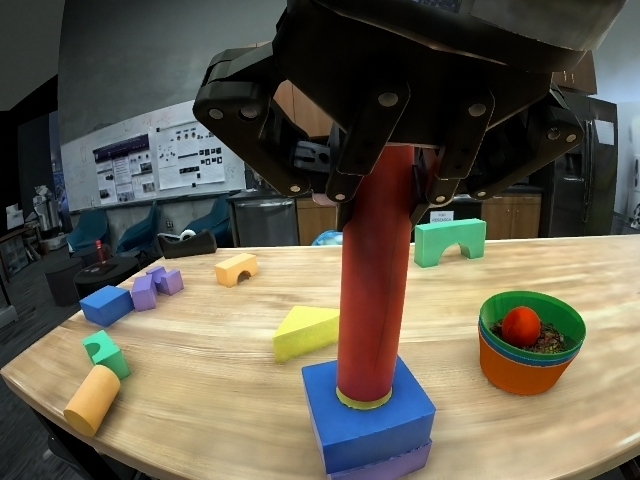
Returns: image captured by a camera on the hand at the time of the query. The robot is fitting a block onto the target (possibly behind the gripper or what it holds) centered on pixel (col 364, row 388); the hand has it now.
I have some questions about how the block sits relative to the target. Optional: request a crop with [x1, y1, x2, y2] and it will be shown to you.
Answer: [220, 180, 520, 480]
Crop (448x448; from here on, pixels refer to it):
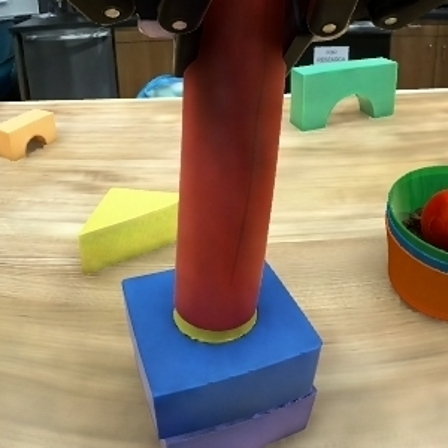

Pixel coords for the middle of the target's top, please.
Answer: (215, 311)

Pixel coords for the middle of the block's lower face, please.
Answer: (215, 303)

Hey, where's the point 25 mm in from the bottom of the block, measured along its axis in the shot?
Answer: (220, 260)

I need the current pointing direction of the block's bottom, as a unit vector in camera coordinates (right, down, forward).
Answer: [-0.01, 0.97, 0.26]

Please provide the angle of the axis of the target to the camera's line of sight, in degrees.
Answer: 44

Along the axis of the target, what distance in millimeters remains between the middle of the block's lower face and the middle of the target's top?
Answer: 5.5 mm

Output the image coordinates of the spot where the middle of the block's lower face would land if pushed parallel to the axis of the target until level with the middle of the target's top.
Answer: (215, 311)

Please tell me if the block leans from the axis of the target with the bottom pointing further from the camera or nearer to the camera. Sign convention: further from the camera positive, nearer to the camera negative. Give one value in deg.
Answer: -3

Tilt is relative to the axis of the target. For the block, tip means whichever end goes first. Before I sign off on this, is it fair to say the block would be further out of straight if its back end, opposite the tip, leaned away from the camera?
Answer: Yes

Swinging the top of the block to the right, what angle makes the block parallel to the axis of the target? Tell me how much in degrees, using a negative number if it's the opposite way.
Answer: -5

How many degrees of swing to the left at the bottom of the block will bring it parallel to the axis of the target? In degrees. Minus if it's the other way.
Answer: -5

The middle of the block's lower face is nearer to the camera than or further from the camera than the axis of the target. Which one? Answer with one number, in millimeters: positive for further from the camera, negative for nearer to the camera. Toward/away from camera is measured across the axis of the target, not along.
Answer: -0.2
